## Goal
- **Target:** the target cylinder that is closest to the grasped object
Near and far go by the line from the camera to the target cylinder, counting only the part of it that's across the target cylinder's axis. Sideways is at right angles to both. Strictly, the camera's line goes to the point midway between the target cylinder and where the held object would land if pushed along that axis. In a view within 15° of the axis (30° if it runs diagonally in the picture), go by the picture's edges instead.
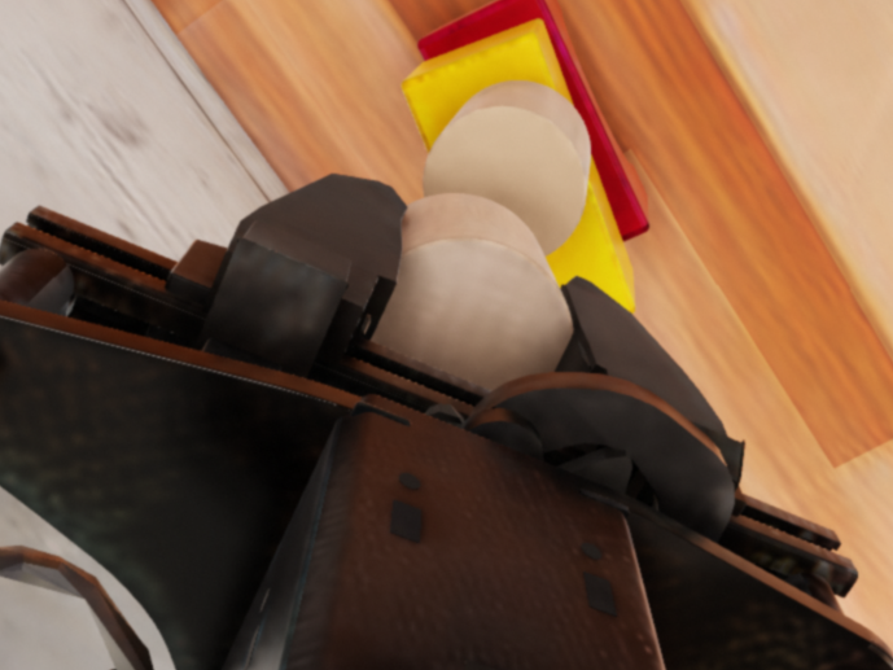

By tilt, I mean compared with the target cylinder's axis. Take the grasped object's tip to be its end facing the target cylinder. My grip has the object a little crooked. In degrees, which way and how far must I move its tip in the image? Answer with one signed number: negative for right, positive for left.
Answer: -8°
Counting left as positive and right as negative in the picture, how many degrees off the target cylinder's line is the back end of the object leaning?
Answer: -8°
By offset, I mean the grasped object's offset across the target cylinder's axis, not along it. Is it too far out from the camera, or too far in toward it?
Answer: Too far out from the camera, 10.7 mm.
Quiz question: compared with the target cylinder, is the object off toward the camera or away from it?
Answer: Away from it
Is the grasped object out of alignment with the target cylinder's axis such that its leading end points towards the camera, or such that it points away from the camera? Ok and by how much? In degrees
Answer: away, 7°
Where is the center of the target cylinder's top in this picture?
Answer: (504, 188)
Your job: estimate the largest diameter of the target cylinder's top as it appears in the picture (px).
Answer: 166 px
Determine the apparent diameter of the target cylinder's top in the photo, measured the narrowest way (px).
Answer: 160 px
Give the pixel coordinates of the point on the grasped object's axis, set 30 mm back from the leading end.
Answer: (462, 349)
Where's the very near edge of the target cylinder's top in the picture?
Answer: (537, 112)
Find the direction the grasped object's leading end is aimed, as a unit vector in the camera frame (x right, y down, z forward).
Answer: [-0.10, -0.30, 0.95]
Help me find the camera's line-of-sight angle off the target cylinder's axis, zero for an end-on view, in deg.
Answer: 15°
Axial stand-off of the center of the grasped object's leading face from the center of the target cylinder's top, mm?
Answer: Unclear from nearly end-on: roughly 15 to 35 mm. A look from the side would settle it.
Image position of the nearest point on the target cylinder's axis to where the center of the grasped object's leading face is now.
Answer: (487, 227)
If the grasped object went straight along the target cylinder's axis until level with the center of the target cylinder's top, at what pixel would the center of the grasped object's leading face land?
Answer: (473, 240)
